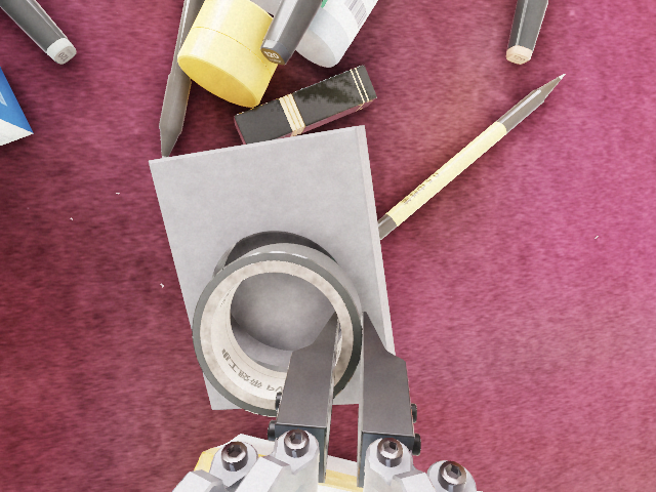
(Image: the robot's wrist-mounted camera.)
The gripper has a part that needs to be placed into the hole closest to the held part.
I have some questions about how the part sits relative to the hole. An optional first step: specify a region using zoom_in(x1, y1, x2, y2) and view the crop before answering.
zoom_in(130, 120, 430, 420)
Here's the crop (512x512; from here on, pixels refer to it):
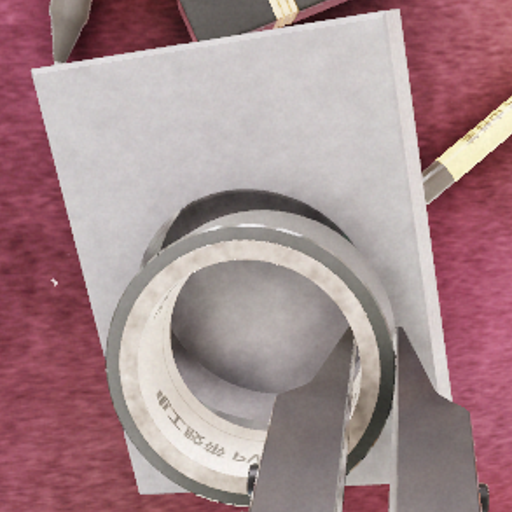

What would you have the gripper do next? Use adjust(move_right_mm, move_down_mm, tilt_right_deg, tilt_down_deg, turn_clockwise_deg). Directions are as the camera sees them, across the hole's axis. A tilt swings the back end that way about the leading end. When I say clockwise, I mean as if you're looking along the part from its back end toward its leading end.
adjust(-4.9, -2.8, -5, 8, 0)
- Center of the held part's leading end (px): [266, 337]
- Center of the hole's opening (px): [254, 309]
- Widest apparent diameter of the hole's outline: 249 px
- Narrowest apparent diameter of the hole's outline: 222 px
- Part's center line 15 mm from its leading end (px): [254, 359]
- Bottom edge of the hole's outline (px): [258, 420]
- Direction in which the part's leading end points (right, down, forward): [0.07, -0.13, 0.99]
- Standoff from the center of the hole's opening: 8.3 mm
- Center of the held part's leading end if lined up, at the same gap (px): [244, 324]
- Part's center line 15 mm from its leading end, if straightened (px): [248, 368]
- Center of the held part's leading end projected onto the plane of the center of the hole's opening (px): [275, 322]
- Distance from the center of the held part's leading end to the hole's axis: 5.6 mm
